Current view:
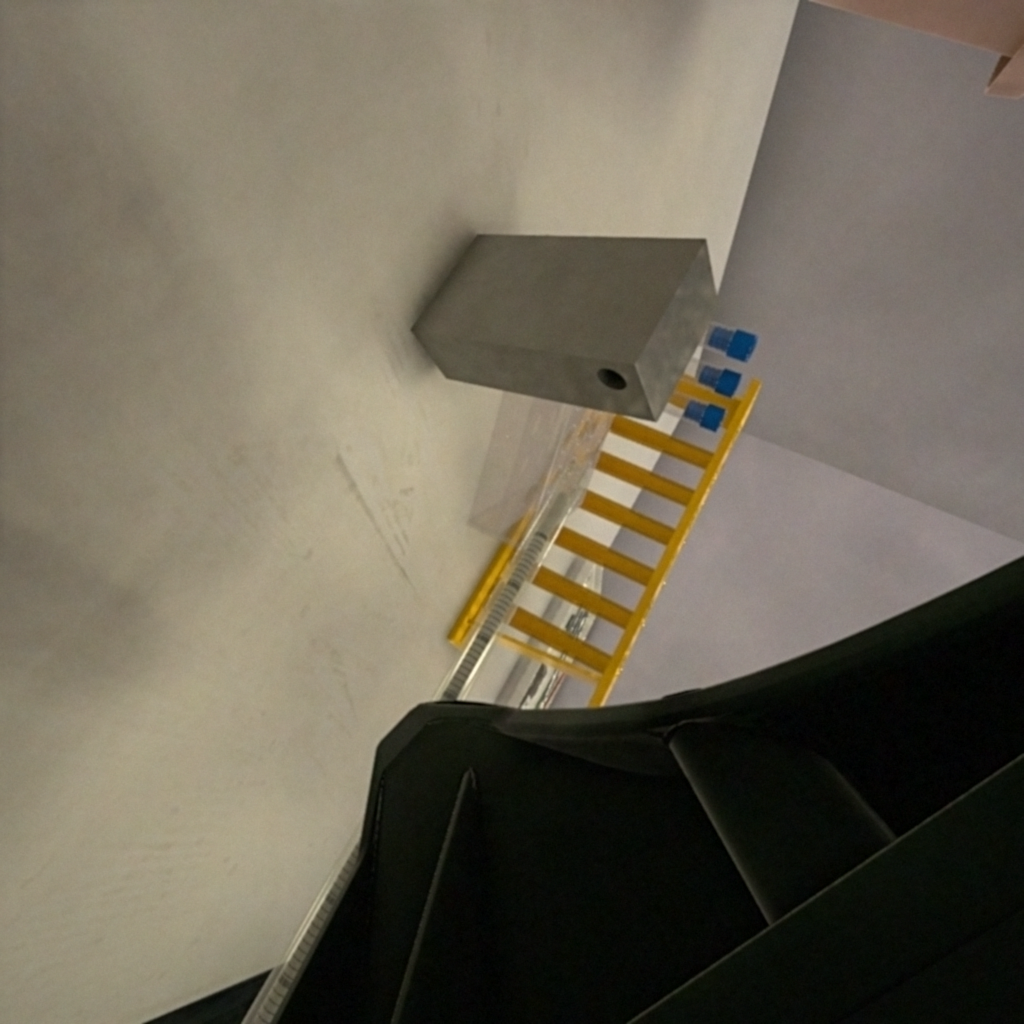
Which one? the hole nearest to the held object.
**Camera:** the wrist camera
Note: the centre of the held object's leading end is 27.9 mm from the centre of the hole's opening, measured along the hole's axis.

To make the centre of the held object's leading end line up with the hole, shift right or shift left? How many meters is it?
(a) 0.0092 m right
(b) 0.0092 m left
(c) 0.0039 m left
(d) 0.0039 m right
c
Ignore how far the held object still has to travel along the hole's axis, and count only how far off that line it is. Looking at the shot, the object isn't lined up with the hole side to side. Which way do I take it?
Left
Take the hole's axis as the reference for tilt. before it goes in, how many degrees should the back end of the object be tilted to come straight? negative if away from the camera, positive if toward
-7°
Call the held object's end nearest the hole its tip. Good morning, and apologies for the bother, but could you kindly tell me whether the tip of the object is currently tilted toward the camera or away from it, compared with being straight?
Away
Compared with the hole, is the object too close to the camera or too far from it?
Too close
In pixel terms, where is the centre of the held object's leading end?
(579, 468)
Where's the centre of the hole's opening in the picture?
(611, 379)
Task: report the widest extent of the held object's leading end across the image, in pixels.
25
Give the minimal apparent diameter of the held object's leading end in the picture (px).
12
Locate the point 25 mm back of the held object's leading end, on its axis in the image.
(529, 558)
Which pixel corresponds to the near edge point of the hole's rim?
(615, 371)
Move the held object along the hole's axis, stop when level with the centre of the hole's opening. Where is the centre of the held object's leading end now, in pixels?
(632, 374)
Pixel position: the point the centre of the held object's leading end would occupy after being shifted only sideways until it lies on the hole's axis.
(560, 469)
